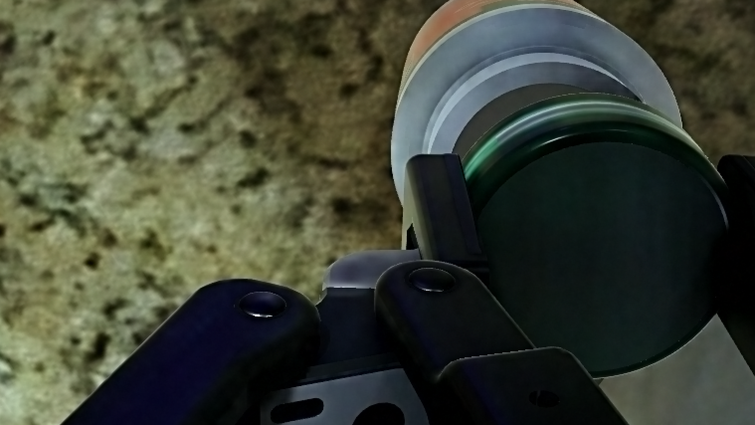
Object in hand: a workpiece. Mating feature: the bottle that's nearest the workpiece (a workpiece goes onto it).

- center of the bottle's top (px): (546, 180)
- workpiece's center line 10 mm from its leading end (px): (590, 248)
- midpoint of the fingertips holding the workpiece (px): (577, 210)

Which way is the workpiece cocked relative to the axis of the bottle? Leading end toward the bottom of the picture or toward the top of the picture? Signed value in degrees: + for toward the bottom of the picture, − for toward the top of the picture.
-9.8

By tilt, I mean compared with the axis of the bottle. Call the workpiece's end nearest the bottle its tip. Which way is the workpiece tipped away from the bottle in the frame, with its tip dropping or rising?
rising

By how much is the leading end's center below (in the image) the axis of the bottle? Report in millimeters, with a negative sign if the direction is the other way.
3.0

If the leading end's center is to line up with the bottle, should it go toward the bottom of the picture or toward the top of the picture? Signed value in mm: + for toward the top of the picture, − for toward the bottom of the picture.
3.0
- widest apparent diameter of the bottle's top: 246 px
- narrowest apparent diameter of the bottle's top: 229 px
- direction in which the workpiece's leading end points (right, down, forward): [0.05, -0.40, 0.92]

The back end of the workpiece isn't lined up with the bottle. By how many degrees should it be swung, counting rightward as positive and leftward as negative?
-4.5°
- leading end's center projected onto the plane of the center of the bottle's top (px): (568, 199)
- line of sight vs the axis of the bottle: 14.2°

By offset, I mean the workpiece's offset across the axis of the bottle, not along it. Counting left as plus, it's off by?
-3.5 mm

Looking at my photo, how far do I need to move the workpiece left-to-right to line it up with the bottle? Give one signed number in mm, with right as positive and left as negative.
-3.5 mm

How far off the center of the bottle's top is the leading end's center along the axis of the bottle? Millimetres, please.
Unclear from nearly end-on: probably 0 to 18 mm. A side view would settle it.
